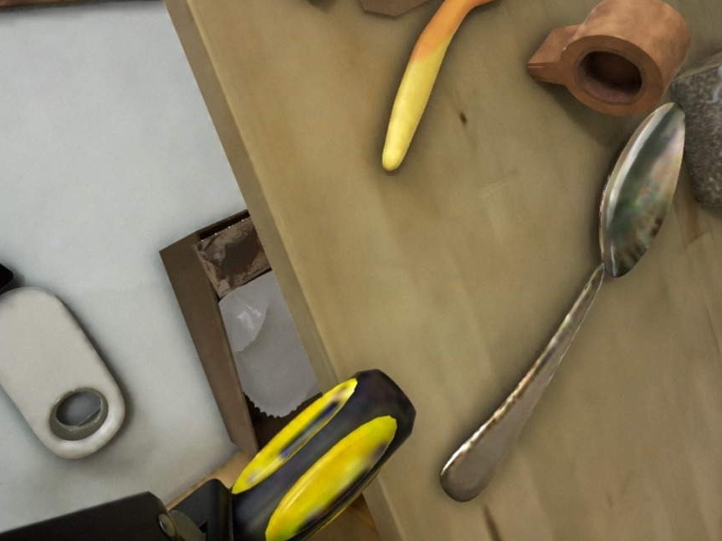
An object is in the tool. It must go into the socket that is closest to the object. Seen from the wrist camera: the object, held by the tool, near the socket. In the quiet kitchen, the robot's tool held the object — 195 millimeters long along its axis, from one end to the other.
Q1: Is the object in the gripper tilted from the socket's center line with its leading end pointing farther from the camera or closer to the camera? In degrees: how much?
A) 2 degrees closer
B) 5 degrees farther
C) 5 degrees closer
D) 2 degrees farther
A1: D
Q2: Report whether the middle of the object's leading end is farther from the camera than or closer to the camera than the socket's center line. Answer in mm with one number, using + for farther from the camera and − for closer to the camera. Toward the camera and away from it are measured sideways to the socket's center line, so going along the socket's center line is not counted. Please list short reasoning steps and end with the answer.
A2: Leading end at (396, 389), socket at (608, 77)
Gap along the axis ≈ 152.8 mm
Pushed straight in, it lands at (620, 62)
Its miss has a component of 19.1 px closer to the camera
Scale that way ≈ 1.96 px/mm
Offset = 19.1 / 1.96 = 9.7 mm
Final answer: -9.7
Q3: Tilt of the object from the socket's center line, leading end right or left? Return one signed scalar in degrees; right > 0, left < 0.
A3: 12
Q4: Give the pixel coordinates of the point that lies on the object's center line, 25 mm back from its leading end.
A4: (335, 447)
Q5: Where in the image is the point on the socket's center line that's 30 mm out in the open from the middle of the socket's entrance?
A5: (573, 128)
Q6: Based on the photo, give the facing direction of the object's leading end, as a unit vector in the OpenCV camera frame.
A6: [0.75, -0.59, 0.29]
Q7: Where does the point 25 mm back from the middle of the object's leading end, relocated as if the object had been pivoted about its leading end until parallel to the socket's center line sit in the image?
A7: (348, 460)
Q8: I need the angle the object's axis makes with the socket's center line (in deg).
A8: 12
